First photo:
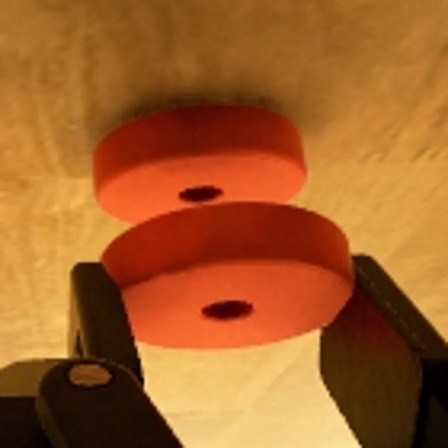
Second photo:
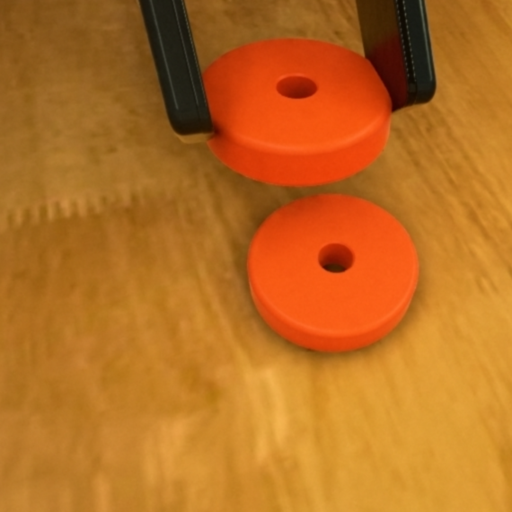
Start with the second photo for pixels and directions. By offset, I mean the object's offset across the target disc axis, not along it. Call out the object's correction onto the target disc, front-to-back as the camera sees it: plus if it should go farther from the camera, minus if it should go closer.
-20 mm

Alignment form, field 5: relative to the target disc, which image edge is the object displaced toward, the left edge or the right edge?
Left edge

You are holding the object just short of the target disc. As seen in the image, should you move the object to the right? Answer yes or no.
Yes

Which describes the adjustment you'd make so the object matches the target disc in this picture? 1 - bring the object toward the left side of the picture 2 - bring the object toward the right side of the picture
2

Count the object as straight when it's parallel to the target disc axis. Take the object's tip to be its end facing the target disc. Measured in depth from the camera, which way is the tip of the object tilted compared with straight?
Toward the camera

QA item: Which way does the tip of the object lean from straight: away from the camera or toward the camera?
The tip leans 5° toward the camera.

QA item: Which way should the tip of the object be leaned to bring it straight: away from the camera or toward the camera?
The tip should be leaned 5° away from the camera.

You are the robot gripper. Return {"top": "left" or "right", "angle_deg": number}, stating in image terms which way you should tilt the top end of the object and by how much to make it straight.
{"top": "right", "angle_deg": 3}
